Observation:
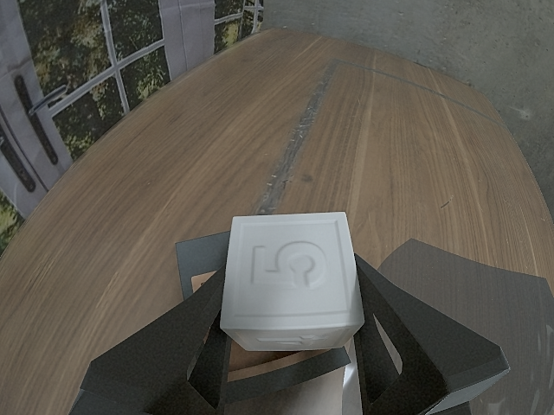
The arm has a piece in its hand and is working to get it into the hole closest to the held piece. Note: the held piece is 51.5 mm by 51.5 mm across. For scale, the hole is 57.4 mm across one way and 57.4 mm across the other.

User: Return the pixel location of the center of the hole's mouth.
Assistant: [257, 314]

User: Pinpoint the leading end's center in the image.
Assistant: [292, 306]

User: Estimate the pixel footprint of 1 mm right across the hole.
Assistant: 1.7

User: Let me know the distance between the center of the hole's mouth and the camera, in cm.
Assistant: 15.3 cm

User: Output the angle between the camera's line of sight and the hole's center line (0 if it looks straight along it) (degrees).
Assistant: 13°

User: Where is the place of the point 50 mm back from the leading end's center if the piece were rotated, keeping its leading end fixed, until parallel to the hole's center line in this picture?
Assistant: [308, 272]

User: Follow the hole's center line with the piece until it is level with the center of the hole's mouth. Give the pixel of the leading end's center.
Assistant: [291, 310]

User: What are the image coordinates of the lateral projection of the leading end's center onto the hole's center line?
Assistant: [257, 311]

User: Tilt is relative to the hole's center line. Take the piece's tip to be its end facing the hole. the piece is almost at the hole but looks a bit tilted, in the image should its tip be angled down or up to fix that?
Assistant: its tip should be angled up.

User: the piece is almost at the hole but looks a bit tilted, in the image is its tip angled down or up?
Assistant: its tip is angled down.

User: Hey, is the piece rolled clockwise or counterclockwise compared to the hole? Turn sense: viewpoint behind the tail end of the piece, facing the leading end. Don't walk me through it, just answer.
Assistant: clockwise

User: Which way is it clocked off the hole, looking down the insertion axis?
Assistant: Clockwise

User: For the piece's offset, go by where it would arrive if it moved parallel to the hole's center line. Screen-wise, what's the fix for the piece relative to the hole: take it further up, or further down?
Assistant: Take it further down on the screen.

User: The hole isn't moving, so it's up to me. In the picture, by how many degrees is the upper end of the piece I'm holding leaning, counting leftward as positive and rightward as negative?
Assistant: 8°

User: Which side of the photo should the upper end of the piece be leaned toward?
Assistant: The right.

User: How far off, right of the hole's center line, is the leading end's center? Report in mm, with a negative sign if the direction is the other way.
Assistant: +19.6

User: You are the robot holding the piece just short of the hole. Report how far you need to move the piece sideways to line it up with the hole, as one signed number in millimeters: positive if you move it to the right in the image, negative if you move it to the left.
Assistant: -19.6 mm
